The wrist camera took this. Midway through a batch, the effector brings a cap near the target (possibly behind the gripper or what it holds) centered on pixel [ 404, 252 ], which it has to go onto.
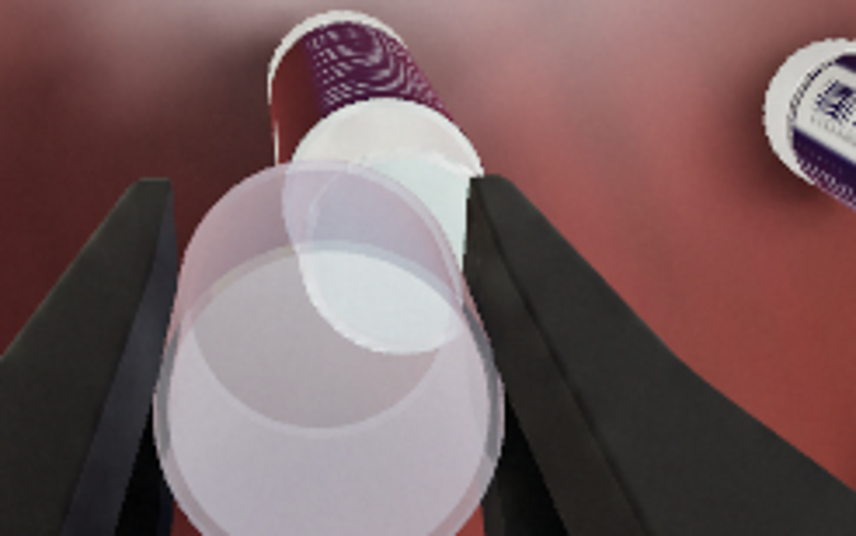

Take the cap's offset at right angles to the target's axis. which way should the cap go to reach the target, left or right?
right
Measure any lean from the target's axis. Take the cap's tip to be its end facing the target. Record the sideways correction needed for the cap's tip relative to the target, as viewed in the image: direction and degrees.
Left, 2°
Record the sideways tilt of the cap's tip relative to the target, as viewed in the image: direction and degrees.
Right, 2°
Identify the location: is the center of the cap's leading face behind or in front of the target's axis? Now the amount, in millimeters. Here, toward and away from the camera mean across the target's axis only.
7.1 mm in front
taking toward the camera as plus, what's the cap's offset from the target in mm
+7.1 mm
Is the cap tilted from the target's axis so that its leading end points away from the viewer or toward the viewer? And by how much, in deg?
1° away
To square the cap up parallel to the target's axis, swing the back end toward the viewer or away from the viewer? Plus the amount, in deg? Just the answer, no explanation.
1° away
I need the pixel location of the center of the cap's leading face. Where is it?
[319, 299]
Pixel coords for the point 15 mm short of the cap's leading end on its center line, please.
[325, 365]
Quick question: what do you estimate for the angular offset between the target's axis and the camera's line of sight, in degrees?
19
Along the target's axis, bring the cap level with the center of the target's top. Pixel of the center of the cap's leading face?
[304, 212]
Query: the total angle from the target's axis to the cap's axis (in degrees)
2
